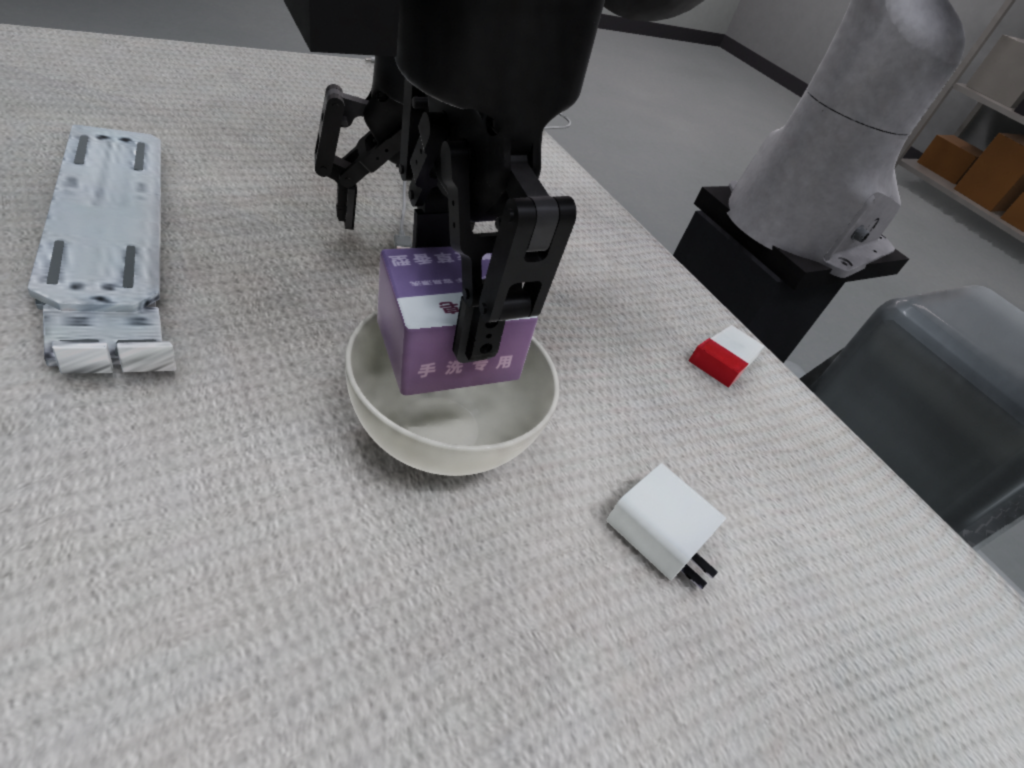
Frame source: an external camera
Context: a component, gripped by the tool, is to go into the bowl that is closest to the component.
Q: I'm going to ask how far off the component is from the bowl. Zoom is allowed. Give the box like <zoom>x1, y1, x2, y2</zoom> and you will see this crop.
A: <zoom>260, 190, 710, 640</zoom>
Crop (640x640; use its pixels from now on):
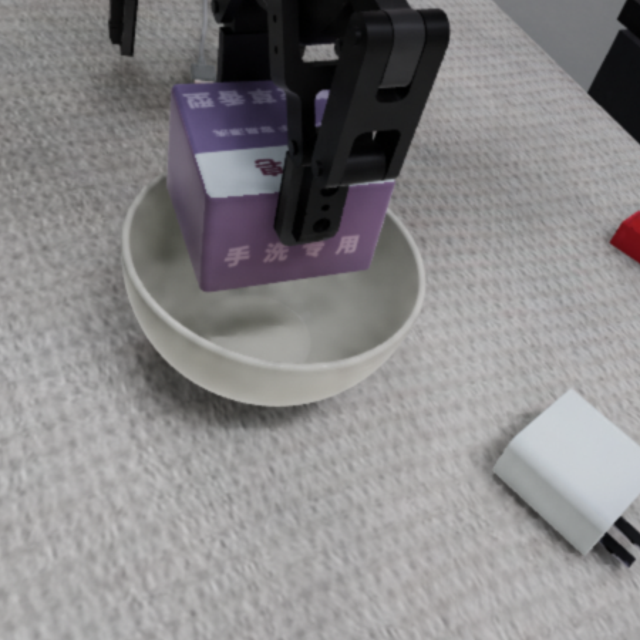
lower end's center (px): (267, 228)
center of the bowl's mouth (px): (279, 247)
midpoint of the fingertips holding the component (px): (271, 171)
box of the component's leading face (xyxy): [159, 172, 375, 295]
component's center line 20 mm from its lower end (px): (276, 191)
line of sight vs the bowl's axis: 48°
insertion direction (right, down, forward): [-0.25, 0.70, 0.67]
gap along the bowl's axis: 0.16 cm
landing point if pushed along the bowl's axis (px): (266, 231)

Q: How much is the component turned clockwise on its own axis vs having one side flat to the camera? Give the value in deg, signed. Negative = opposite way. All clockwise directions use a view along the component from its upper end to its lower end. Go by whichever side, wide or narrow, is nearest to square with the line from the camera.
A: -29

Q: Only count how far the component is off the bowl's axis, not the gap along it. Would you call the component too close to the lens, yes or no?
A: No
